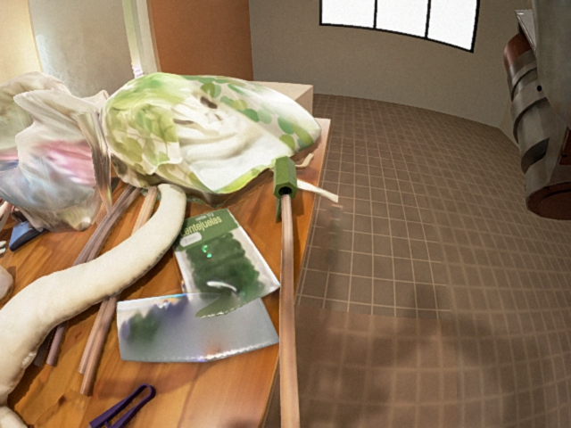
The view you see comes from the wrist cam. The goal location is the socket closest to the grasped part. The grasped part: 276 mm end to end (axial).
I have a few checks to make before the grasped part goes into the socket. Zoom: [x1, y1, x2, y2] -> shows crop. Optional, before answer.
[240, 150, 340, 250]
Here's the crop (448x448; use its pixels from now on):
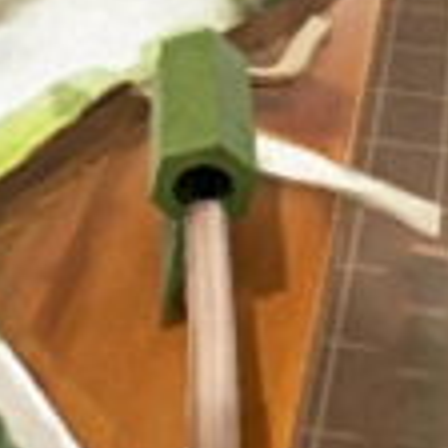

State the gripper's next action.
Tilt the grasped part's tail end 6.4° away from the viewer, pivoting on its leading end. Shift the grasped part 2.9 mm toward the viewer. Then slide it straight in.
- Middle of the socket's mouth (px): [203, 189]
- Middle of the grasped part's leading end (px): [205, 215]
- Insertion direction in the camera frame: [-0.03, -0.68, 0.74]
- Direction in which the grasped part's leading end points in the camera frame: [-0.02, -0.59, 0.81]
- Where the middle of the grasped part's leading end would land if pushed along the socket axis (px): [204, 199]
